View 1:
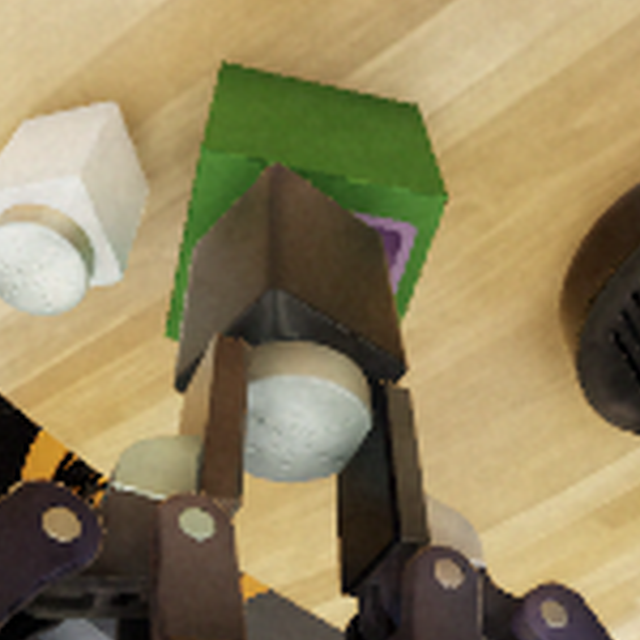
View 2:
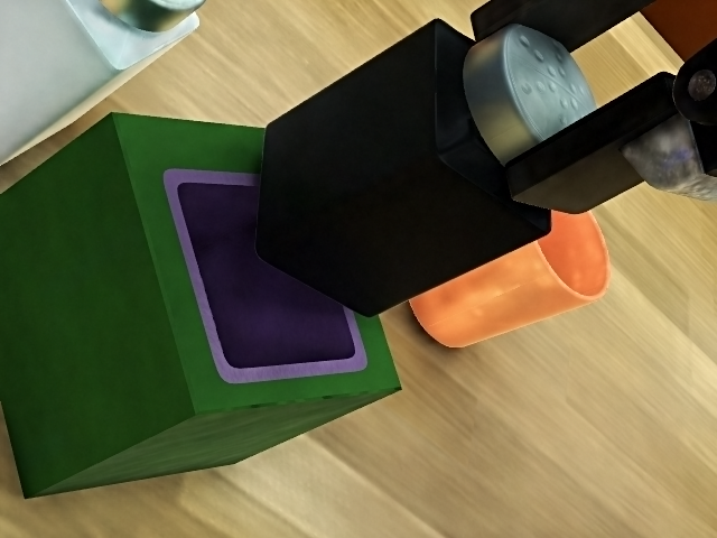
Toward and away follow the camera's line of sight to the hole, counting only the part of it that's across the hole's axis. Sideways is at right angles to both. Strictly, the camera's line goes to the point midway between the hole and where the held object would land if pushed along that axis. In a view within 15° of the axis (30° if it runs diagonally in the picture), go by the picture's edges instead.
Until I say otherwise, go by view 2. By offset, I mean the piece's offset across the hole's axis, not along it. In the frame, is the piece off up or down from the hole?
up
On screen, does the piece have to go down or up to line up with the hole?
Down
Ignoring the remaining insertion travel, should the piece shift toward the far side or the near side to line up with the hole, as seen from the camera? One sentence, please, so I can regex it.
It should shift toward the near side.
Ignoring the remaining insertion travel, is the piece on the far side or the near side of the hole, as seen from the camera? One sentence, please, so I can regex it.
It is on the far side.
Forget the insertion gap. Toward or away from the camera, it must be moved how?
Toward the camera
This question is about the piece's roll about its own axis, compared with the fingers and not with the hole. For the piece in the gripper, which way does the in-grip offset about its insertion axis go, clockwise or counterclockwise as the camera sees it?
clockwise
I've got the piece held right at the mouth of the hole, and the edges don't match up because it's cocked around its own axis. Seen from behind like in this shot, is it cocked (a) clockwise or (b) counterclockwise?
a
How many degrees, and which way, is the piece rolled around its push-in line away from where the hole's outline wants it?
26° clockwise.
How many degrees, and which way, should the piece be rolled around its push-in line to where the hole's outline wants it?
26° counterclockwise.
